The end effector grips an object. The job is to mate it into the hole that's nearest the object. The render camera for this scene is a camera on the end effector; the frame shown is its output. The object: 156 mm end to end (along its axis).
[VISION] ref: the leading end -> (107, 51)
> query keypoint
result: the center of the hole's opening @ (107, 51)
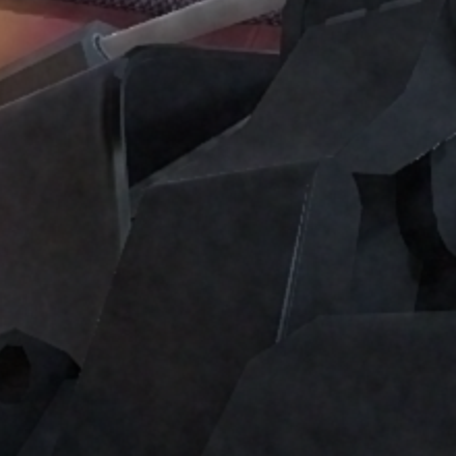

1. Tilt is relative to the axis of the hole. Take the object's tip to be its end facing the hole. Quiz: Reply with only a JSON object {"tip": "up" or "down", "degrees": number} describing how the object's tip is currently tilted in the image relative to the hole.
{"tip": "up", "degrees": 3.6}
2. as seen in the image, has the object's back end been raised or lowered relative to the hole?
it's been lowered.
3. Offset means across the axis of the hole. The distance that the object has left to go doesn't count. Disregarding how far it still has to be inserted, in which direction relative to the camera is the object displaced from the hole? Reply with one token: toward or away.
toward
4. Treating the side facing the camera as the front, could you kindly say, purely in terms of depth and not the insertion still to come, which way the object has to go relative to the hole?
Toward the back
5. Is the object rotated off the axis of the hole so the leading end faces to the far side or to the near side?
near side
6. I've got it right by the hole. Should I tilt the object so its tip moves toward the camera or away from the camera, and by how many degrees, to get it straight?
Tip away from the camera, 4.3°
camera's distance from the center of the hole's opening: 26.3 cm
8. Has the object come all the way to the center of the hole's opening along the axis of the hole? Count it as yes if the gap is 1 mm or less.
no
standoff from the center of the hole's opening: 6 mm
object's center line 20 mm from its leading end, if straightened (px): (155, 29)
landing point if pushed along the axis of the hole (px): (94, 58)
